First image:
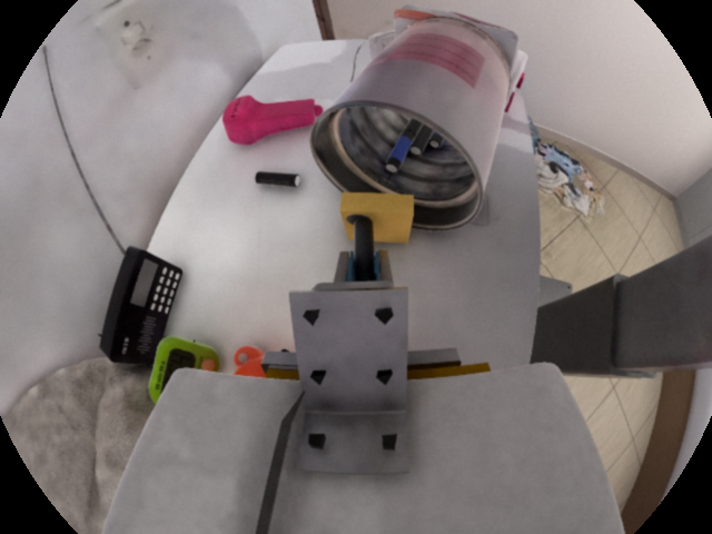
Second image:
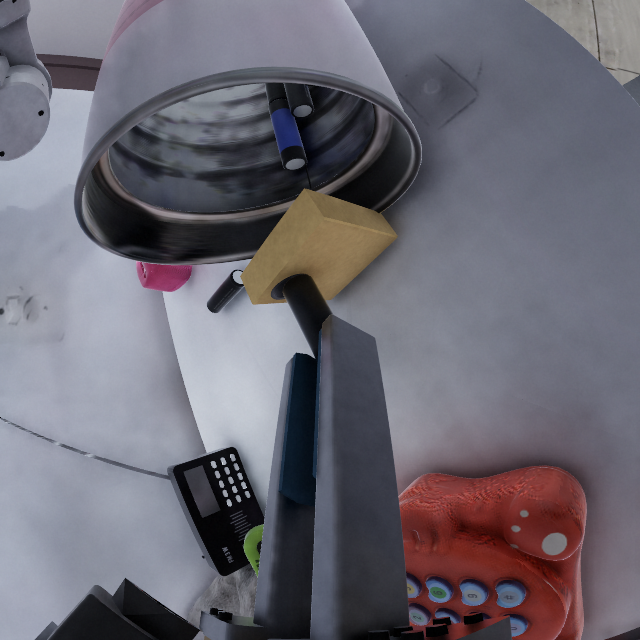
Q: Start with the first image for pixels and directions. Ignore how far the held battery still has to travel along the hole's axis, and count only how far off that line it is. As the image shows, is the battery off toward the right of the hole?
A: Yes

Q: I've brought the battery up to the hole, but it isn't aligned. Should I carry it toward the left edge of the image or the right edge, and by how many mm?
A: The left edge, 3.5 mm

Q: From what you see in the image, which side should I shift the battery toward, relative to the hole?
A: The left

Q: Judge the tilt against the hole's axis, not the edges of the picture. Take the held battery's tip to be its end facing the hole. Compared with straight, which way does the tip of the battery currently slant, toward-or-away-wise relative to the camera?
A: Away from the camera

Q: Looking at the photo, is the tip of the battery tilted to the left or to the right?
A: To the left.

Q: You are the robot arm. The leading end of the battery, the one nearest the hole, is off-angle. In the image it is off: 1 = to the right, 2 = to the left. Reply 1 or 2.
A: 2

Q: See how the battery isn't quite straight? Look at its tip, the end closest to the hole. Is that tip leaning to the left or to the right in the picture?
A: Left
